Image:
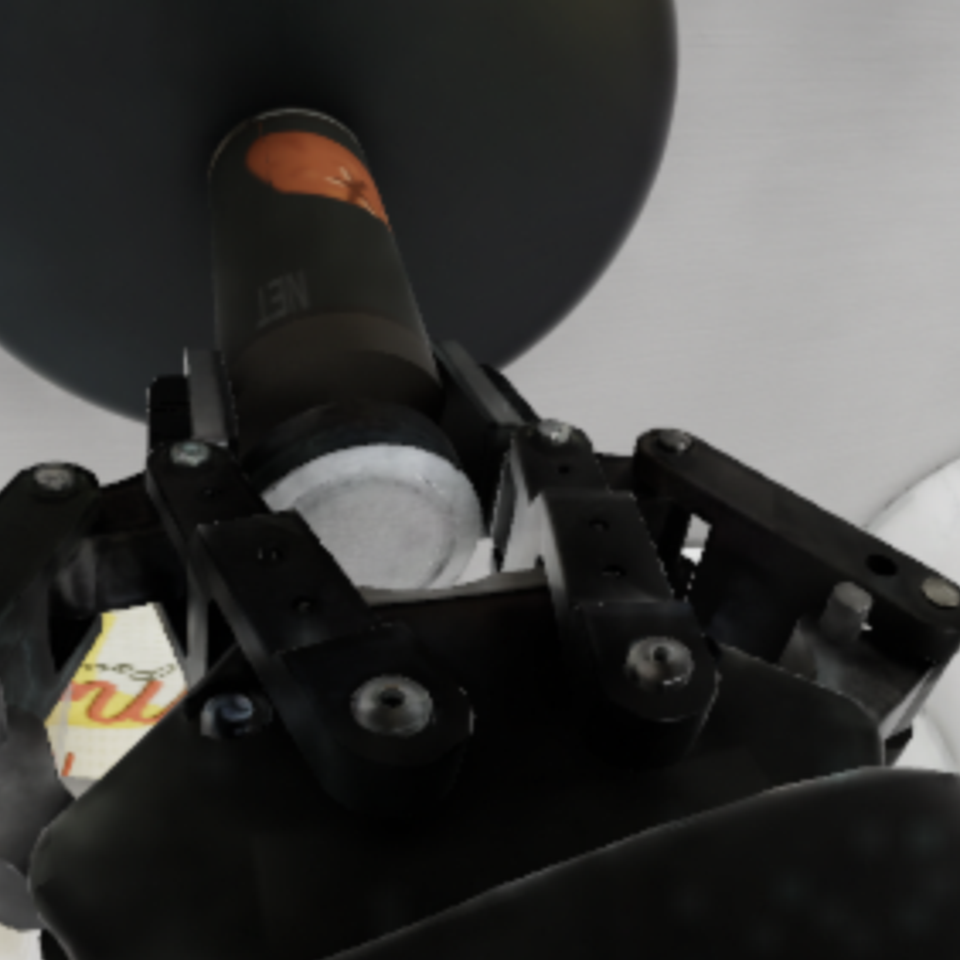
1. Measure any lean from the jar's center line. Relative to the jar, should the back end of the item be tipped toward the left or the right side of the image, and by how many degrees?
Toward the left side, 5.2 degrees

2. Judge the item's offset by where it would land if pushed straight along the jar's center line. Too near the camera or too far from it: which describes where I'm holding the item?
Too far from it.

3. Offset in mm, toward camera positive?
-3 mm

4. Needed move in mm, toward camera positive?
3 mm

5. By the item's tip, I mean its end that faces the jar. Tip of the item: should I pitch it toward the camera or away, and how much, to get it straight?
Toward, 10.3°

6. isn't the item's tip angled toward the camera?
no
